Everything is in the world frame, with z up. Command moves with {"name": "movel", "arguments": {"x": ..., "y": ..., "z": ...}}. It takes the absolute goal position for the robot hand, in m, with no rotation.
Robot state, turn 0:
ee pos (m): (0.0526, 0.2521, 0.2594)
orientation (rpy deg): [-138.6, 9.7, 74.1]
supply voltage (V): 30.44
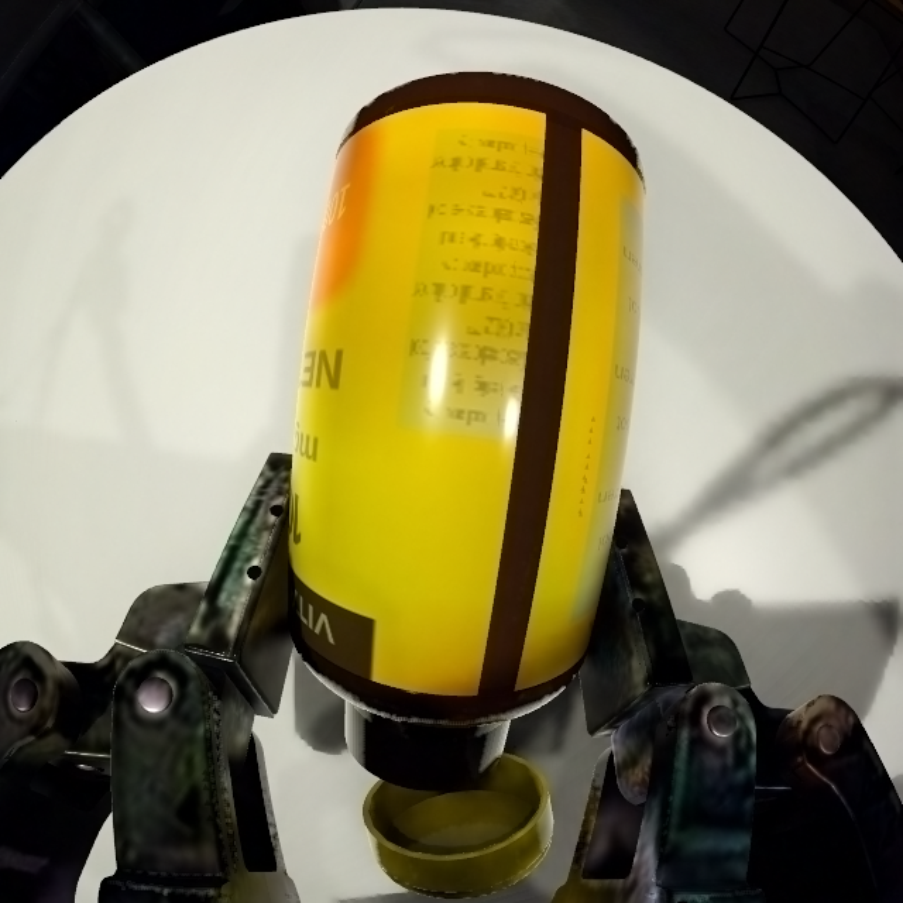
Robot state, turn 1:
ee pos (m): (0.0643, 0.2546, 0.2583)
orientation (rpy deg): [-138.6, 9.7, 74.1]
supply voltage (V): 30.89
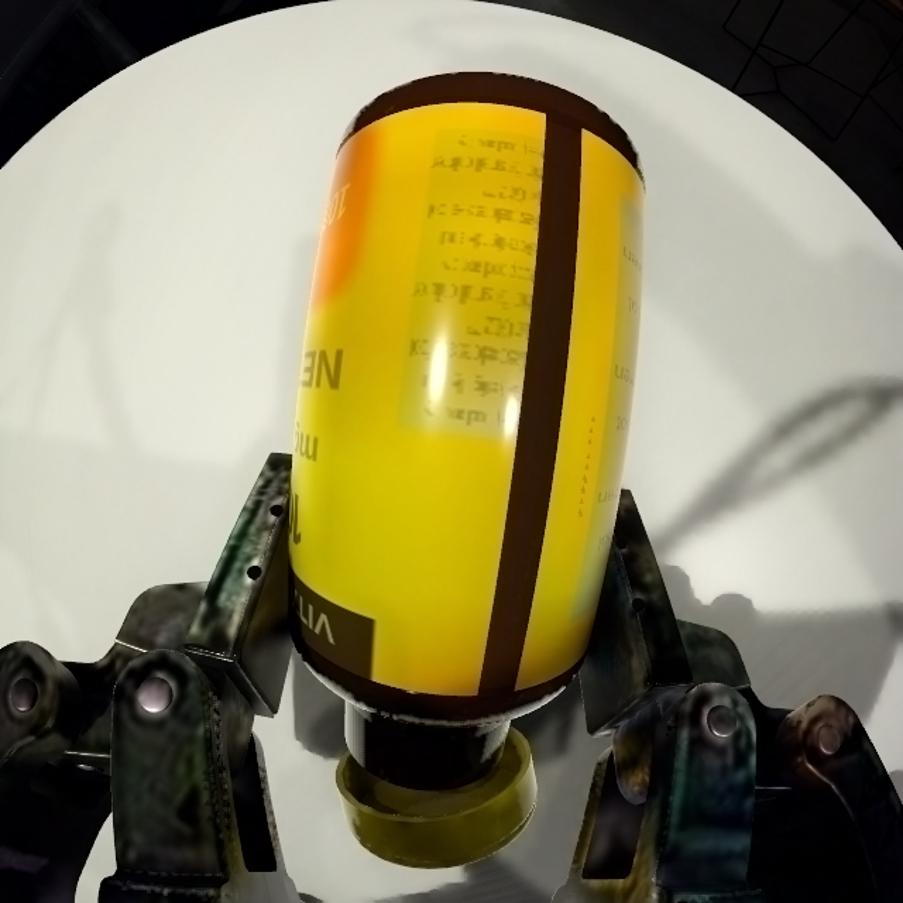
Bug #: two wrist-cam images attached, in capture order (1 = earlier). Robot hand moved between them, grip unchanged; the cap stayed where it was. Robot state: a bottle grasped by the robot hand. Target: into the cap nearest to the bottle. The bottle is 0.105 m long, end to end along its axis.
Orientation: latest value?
[-138.6, 9.7, 74.1]
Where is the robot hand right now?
(0.0643, 0.2546, 0.2583)
